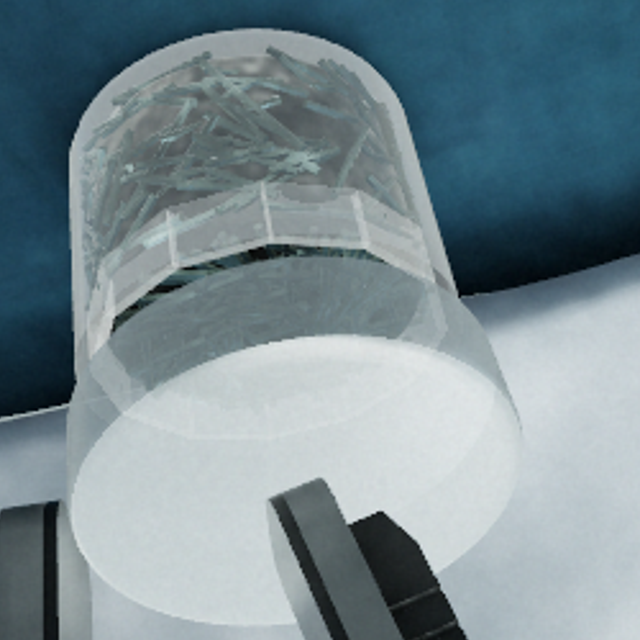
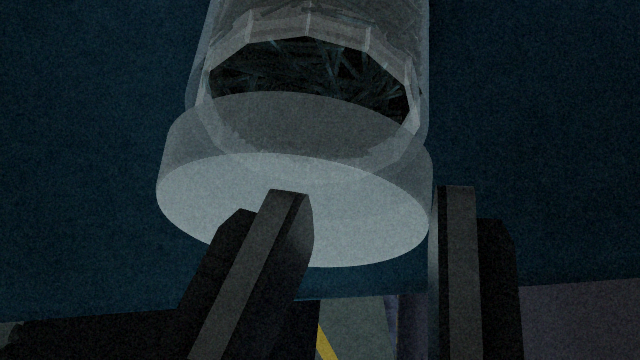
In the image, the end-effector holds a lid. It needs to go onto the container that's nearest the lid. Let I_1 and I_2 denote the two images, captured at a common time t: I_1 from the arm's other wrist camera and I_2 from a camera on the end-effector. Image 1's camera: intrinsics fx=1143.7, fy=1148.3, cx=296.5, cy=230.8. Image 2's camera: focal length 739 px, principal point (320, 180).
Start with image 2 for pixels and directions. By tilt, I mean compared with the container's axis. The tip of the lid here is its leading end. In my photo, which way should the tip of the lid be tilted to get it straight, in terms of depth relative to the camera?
Away from the camera

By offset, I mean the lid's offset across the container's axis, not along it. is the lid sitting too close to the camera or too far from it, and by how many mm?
too far from the camera, 2 mm
